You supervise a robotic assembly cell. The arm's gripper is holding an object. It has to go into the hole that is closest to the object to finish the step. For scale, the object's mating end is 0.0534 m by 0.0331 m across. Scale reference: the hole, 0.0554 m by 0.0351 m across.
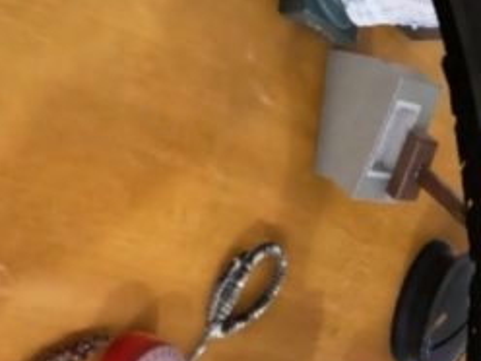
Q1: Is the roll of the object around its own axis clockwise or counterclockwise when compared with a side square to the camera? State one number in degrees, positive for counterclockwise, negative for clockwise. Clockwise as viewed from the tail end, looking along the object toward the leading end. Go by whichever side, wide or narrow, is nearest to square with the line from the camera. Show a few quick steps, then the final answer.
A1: Across its leading end, its midline runs from (394, 192) to (418, 131)
Square to the camera, that would run from (390, 191) to (422, 133)
So it's rolled about 17° counterclockwise
Answer: 17
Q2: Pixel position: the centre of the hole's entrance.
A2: (394, 140)
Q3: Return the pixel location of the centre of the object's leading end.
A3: (406, 162)
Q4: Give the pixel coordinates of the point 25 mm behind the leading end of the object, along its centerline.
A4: (426, 179)
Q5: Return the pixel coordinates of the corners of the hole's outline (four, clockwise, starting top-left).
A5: (397, 105), (418, 110), (391, 174), (369, 171)
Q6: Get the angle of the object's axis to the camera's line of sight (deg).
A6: 58
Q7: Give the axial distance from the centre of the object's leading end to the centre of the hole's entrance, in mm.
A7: 3.5
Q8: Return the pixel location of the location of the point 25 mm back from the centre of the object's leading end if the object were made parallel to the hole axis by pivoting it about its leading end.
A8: (426, 180)
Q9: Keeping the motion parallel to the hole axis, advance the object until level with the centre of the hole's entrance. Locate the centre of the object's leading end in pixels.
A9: (404, 160)
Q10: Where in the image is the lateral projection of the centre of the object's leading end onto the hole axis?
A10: (397, 143)
